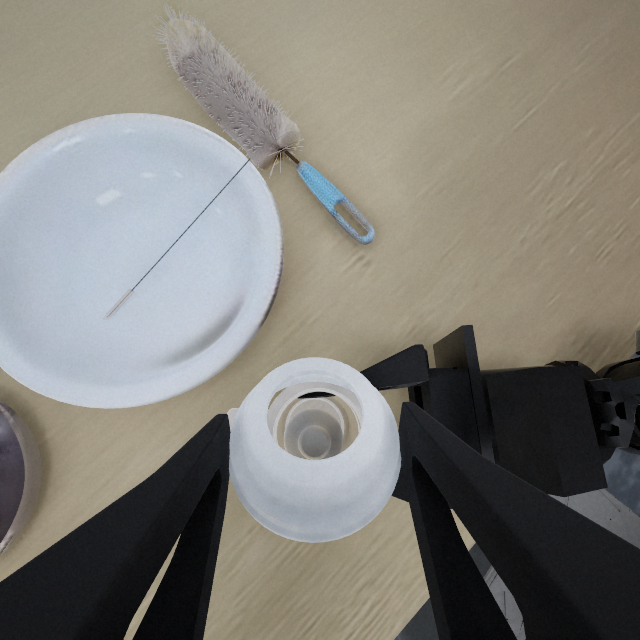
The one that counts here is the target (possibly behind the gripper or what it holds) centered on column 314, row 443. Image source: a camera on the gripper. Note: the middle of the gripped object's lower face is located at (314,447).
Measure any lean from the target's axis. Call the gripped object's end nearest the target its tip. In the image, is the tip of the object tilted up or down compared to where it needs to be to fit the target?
down
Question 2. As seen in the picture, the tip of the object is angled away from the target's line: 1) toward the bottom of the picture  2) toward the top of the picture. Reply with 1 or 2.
1
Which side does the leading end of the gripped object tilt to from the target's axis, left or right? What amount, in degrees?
Right, 0.8 degrees
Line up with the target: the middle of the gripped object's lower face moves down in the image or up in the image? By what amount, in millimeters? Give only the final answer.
Down, 0.5 mm
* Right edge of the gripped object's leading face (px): (398,446)
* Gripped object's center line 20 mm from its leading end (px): (315,417)
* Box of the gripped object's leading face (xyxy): [229, 375, 399, 543]
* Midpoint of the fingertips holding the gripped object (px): (315,423)
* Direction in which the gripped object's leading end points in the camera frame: [-0.01, 0.65, 0.76]
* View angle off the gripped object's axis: 21.8 degrees
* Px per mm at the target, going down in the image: 2.9
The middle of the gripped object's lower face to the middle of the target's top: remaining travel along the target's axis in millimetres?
Can't tell exactly when looking along the axis: about 11 to 27 mm. A side view would help.
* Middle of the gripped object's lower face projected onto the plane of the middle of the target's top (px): (313,441)
